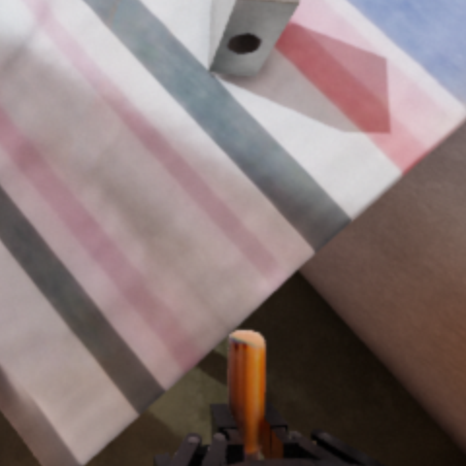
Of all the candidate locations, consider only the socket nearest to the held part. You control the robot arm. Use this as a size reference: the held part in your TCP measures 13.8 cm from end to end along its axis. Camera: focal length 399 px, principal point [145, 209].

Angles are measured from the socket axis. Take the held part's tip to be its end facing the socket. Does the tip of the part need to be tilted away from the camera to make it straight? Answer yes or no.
yes
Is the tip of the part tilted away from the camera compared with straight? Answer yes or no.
no
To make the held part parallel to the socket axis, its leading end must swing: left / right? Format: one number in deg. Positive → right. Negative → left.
+1
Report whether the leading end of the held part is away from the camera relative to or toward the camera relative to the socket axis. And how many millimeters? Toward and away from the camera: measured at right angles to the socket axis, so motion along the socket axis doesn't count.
2.0 mm toward
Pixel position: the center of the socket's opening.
[244, 44]
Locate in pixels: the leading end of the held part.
[246, 332]
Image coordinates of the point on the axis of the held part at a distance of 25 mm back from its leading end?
[246, 390]
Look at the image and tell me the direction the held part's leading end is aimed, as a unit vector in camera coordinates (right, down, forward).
[-0.01, -1.00, -0.04]
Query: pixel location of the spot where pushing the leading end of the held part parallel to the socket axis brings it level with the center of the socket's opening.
[251, 41]
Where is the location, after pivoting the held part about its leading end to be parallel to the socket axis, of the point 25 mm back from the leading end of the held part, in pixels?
[245, 396]
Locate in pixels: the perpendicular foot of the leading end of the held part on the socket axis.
[238, 331]
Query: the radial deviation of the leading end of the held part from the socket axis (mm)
4.0
